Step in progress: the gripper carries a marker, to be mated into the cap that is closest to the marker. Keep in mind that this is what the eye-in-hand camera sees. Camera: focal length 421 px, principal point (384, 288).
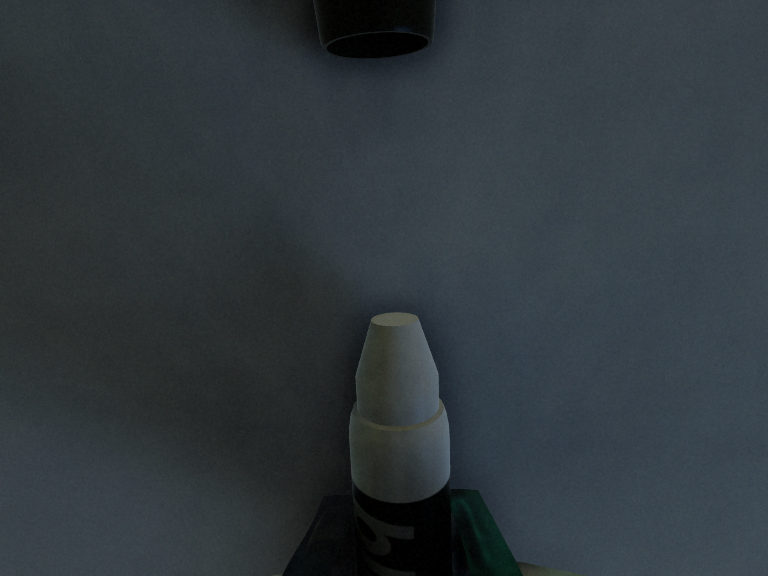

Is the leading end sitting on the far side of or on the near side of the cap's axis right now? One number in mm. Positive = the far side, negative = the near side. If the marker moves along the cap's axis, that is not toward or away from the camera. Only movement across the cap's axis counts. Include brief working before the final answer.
Leading end at (394, 318), cap at (377, 46)
Gap along the axis ≈ 41.4 mm
Pushed straight in, it lands at (379, 42)
Its miss has a component of 4.0 px to the near side
Scale that way ≈ 1.77 px/mm
Offset = 4.0 / 1.77 = 2.3 mm
=> -2.3
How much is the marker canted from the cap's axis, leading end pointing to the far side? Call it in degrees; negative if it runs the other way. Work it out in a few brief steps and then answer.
If it were straight, the marker would be seen about 112° from end-on
It's seen about 107° from end-on
Its rear end leans 112 - 107 = 5° to the near side, so its leading end points to the far side
=> 5
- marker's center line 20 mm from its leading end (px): (398, 425)
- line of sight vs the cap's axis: 78°
